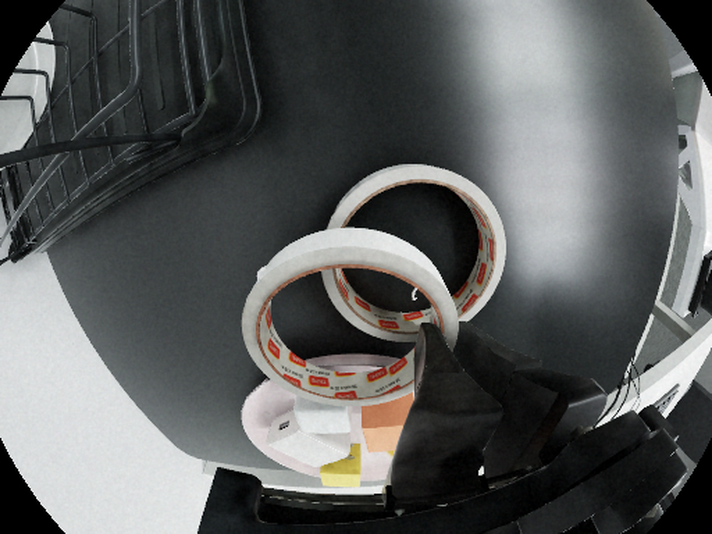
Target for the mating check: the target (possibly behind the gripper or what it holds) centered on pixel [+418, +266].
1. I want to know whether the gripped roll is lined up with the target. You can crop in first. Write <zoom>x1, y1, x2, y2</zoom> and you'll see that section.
<zoom>150, 0, 560, 410</zoom>
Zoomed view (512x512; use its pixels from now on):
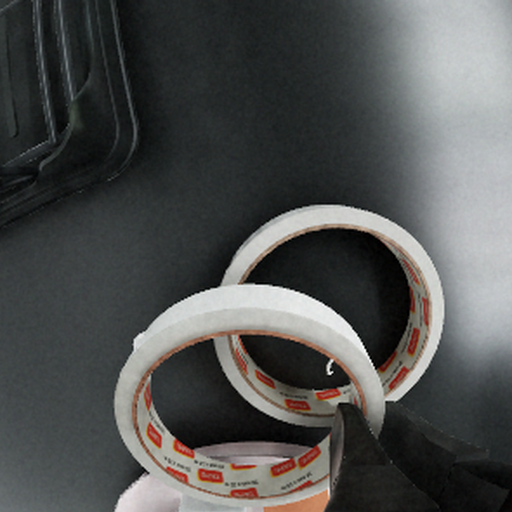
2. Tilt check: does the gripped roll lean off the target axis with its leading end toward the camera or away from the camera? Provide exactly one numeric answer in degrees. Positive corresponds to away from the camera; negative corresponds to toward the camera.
-4
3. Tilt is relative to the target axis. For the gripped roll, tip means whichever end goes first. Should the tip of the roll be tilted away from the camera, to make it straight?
Yes
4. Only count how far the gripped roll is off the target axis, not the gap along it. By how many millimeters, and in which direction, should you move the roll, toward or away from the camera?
17.9 mm toward the camera
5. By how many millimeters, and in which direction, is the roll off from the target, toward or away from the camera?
17.9 mm away from the camera
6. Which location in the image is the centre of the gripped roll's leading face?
(250, 400)
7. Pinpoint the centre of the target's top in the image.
(335, 332)
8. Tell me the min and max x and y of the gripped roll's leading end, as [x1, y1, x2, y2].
[130, 284, 370, 475]
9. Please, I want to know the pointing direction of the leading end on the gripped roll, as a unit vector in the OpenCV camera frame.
[-0.01, -0.47, 0.88]
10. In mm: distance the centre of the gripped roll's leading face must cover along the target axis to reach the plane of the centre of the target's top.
9.2 mm
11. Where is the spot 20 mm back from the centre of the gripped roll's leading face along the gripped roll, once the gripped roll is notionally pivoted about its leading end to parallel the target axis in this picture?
(248, 436)
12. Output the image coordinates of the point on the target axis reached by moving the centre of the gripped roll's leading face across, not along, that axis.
(340, 342)
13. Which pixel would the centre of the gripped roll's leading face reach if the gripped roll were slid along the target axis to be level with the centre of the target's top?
(250, 387)
